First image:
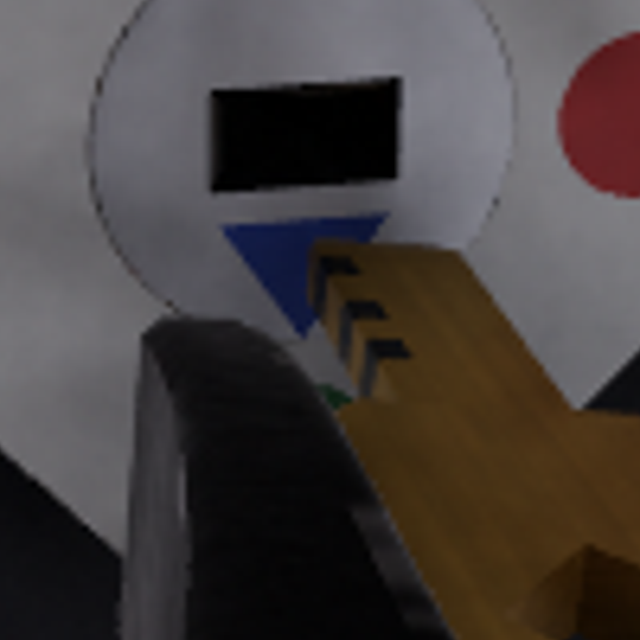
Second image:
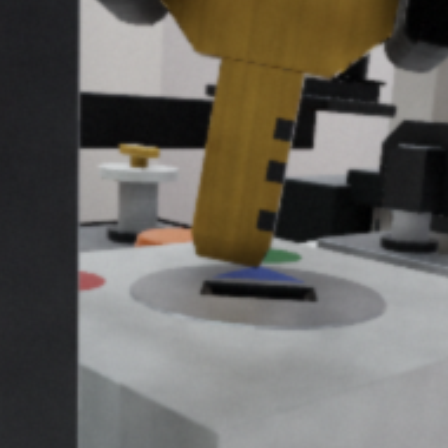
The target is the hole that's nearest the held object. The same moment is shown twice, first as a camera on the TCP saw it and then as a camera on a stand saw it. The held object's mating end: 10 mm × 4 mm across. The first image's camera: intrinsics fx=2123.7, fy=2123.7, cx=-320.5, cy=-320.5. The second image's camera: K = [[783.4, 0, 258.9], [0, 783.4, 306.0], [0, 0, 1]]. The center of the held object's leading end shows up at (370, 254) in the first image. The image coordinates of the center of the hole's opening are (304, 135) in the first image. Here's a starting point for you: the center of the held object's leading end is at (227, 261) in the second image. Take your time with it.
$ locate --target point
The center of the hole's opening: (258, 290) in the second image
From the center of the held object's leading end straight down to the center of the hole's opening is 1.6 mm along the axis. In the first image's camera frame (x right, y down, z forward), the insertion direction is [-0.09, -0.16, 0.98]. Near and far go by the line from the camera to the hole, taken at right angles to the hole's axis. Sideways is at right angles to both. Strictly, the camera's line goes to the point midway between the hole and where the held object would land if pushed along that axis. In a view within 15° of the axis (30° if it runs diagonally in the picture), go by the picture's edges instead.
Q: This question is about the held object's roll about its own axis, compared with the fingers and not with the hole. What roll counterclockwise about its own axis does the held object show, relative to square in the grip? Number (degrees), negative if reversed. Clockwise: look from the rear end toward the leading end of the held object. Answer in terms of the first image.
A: -2

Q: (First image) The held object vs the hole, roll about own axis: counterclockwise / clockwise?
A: clockwise

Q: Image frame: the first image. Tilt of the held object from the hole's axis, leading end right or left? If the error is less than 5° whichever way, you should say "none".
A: right

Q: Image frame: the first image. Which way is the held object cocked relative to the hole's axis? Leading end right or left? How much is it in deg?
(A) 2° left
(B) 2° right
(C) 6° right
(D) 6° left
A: C

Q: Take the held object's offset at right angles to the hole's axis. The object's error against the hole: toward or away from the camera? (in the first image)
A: Away

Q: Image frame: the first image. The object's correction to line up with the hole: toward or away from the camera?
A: Toward
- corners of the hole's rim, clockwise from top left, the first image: (218, 99), (391, 86), (390, 171), (217, 184)
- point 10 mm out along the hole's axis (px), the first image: (364, 194)
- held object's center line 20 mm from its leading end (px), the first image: (467, 407)
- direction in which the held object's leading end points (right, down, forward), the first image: [0.04, -0.18, 0.98]
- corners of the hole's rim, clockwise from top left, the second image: (208, 282), (308, 288), (311, 300), (205, 294)
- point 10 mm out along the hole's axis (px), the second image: (264, 205)
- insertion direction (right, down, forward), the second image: [-0.06, 0.97, 0.25]
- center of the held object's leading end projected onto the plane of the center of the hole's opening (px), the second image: (227, 274)
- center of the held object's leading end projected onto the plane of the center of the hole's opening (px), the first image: (360, 244)
